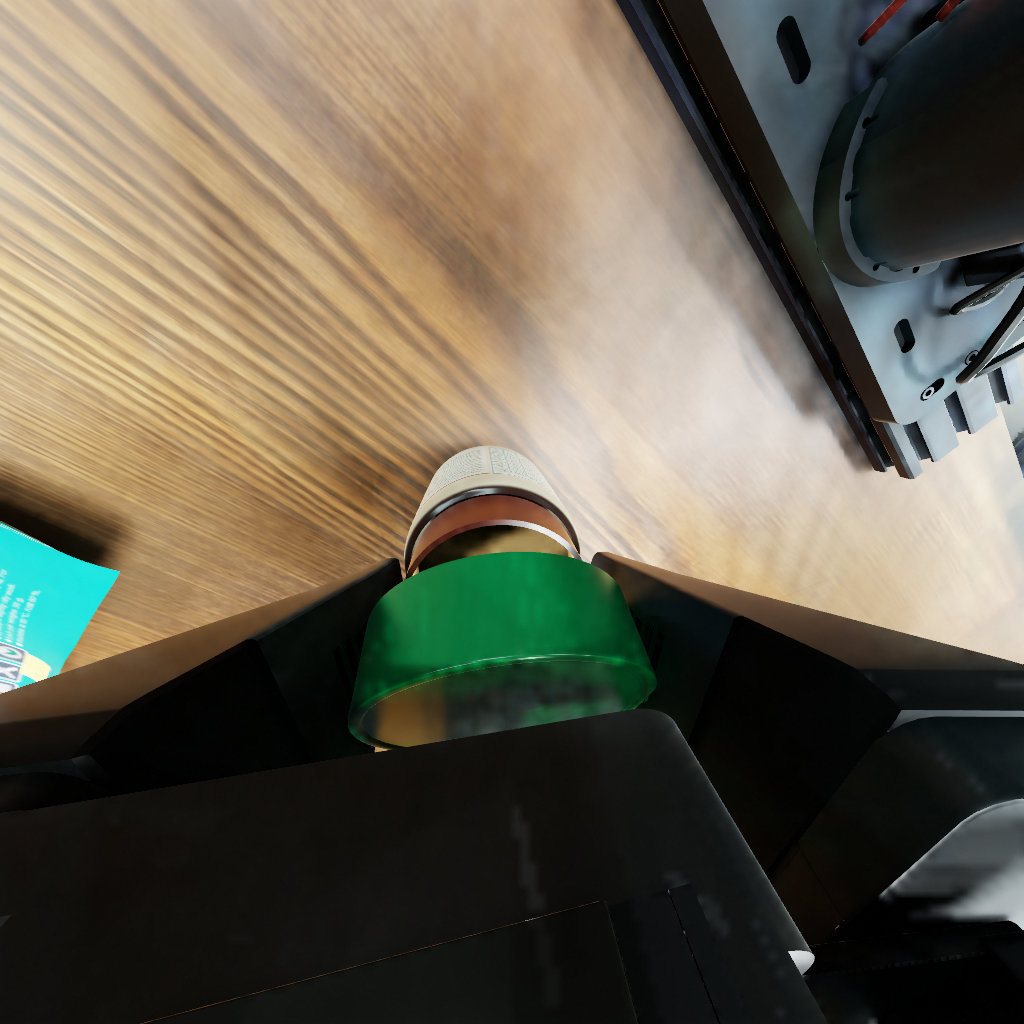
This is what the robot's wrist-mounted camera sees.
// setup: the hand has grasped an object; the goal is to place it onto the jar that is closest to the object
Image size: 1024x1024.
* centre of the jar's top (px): (498, 603)
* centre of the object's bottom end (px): (501, 630)
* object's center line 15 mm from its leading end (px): (506, 691)
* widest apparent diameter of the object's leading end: 258 px
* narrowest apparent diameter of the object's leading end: 123 px
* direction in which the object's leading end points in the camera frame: [-0.12, -0.68, 0.72]
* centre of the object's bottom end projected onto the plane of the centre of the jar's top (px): (497, 597)
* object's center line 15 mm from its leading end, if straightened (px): (506, 681)
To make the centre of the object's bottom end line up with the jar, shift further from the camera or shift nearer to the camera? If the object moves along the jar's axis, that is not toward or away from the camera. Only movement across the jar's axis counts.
further
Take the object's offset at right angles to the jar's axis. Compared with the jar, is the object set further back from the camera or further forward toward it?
Further forward
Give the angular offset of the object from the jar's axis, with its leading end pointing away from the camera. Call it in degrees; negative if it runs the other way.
-18
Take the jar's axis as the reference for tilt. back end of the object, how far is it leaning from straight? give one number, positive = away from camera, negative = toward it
+18°
